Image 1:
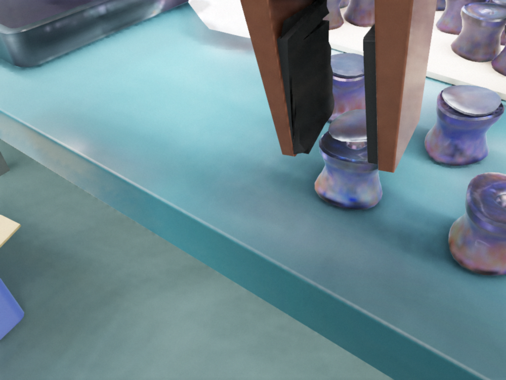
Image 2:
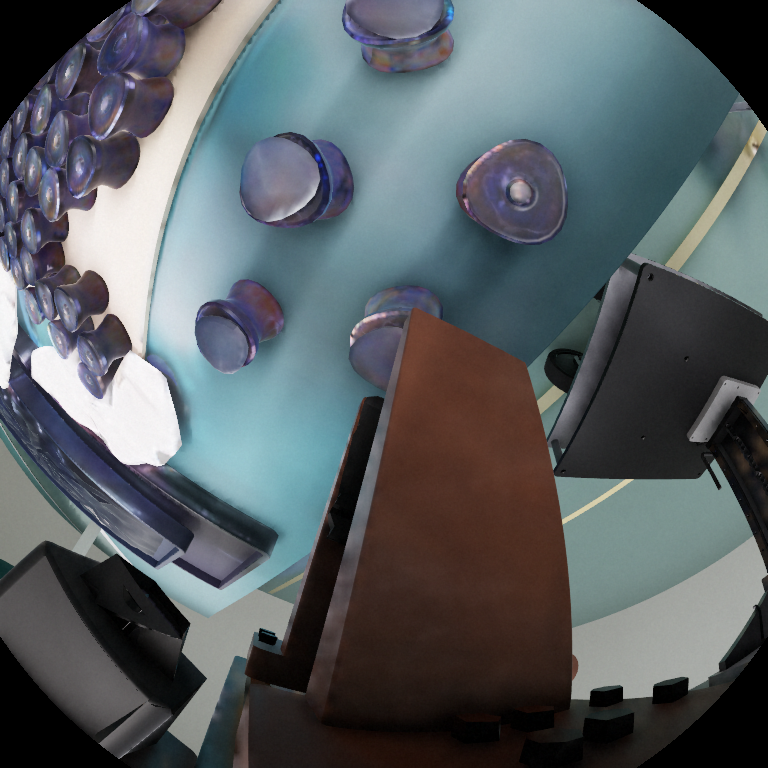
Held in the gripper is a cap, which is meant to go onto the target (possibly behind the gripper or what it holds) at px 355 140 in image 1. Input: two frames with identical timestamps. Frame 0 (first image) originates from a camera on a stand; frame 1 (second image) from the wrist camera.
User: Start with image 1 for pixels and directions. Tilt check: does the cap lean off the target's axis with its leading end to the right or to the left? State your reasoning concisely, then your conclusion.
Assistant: Leading end at (359, 127)
10 mm back along its center line: (359, 98)
If it were straight, that would be at (363, 100)
The difference has a component of 4.6 px to the left
At about 3.32 px/mm, that's 4.6 / 3.32 = 1.4 mm
Its tail end leans asin(1.4 / 10) = 8° that way, so its leading end points to the right
Final answer: Right
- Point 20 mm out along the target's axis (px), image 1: (363, 86)
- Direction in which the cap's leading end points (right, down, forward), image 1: [0.15, 0.80, 0.58]
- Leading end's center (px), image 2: (392, 361)
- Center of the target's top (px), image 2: (395, 352)
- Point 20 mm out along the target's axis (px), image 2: (382, 402)
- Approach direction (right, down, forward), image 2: [0.17, -0.57, 0.80]
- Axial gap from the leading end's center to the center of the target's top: 5.4 mm
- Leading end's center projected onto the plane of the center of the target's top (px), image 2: (395, 349)
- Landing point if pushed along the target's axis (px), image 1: (357, 140)
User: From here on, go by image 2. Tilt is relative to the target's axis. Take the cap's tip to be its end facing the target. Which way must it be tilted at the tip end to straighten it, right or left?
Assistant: left
